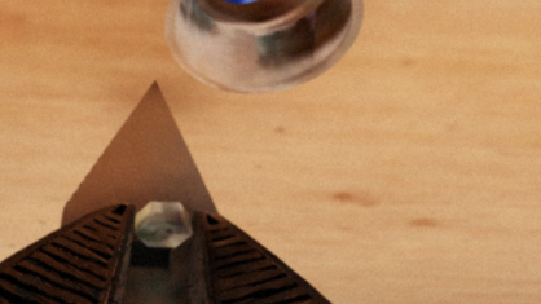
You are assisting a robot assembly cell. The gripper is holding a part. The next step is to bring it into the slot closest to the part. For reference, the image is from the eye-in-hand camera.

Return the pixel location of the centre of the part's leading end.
(161, 238)
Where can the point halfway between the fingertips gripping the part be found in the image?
(164, 218)
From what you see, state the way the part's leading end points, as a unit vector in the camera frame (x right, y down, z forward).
[-0.10, 0.61, 0.78]
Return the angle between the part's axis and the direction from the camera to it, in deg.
32
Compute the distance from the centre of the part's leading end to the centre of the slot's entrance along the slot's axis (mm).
5.6
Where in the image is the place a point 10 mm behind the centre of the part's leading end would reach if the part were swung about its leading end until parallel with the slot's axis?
(164, 215)
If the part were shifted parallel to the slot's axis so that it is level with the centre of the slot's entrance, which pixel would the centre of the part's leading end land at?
(159, 249)
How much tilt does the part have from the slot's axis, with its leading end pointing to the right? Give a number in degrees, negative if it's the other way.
0
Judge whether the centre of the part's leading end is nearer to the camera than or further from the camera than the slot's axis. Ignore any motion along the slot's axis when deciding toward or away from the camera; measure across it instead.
further
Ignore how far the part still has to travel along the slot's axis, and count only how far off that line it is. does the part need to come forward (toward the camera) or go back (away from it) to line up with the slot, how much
forward, 1.8 mm
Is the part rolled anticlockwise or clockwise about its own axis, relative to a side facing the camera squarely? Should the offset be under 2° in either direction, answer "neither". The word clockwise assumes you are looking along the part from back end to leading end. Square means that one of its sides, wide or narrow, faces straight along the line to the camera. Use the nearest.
anticlockwise
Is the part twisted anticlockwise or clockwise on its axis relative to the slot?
anticlockwise
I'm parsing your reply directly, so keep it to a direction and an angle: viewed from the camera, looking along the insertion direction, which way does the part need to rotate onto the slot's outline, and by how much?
clockwise 5°
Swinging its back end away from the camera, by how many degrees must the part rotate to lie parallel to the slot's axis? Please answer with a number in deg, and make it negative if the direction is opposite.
-2
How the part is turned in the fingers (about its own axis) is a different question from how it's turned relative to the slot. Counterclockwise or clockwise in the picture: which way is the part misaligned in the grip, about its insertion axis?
counterclockwise
